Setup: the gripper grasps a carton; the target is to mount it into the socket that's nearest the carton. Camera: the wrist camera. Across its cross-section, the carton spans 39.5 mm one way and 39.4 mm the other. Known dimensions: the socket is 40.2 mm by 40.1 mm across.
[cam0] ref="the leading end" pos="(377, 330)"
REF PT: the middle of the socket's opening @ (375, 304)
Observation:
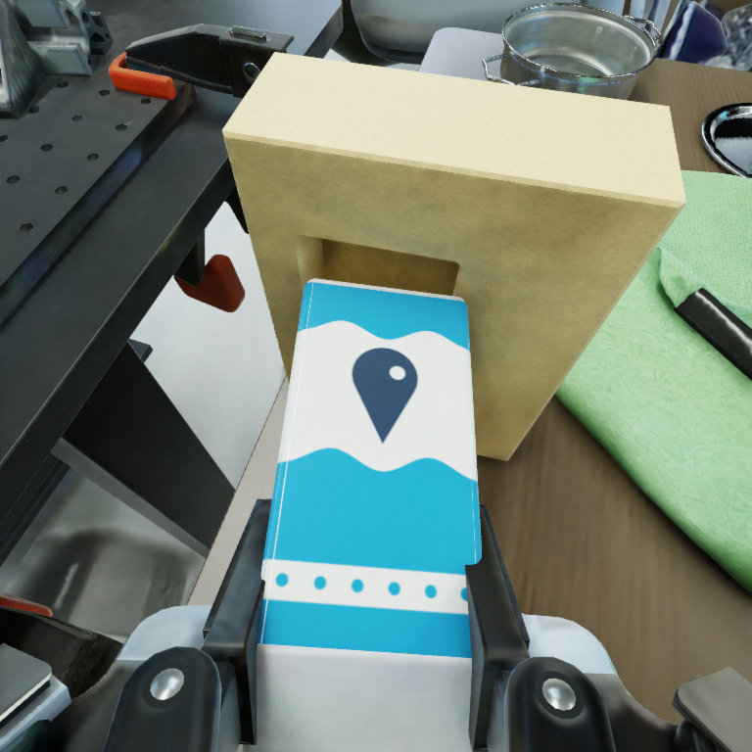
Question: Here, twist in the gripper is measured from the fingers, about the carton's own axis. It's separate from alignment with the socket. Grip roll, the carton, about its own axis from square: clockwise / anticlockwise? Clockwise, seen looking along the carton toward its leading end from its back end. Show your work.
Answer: Across its leading end, its midline runs from (306, 322) to (447, 338)
Square in the fingers, that would run from (307, 327) to (448, 333)
So it's rolled about 7° clockwise
So: clockwise
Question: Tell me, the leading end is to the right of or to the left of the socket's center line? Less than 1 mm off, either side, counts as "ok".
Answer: right
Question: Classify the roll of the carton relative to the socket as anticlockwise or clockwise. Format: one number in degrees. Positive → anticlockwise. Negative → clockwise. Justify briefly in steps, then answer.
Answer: Across its leading end, its midline runs from (306, 322) to (447, 338)
Matched to the socket, that would run from (307, 326) to (448, 334)
So it's rolled about 6° clockwise
So: -6
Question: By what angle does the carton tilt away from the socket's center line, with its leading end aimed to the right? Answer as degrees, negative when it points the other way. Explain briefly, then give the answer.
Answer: Leading end at (377, 330)
50 mm back along its center line: (367, 516)
If it were straight, that would be at (328, 509)
The difference has a component of 39.0 px to the right
At about 4.57 px/mm, that's 39.0 / 4.57 = 8.5 mm
Its back end leans asin(8.5 / 50) = 10° that way, so its leading end points to the left
So: -10
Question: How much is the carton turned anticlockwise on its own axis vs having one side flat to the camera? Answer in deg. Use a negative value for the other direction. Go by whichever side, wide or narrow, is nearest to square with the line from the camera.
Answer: -5
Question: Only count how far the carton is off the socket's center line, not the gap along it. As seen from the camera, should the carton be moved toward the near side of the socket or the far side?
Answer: near
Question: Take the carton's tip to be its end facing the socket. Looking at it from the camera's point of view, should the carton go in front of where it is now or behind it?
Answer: front
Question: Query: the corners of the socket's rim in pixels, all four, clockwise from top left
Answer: (293, 233), (463, 263), (439, 360), (309, 335)
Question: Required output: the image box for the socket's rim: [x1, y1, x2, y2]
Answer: [293, 233, 463, 360]
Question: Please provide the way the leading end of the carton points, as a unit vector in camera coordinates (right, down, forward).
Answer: [0.05, -0.86, 0.50]
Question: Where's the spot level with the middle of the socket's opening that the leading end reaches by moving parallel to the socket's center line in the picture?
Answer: (380, 320)
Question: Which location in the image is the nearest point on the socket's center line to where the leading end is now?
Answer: (372, 315)
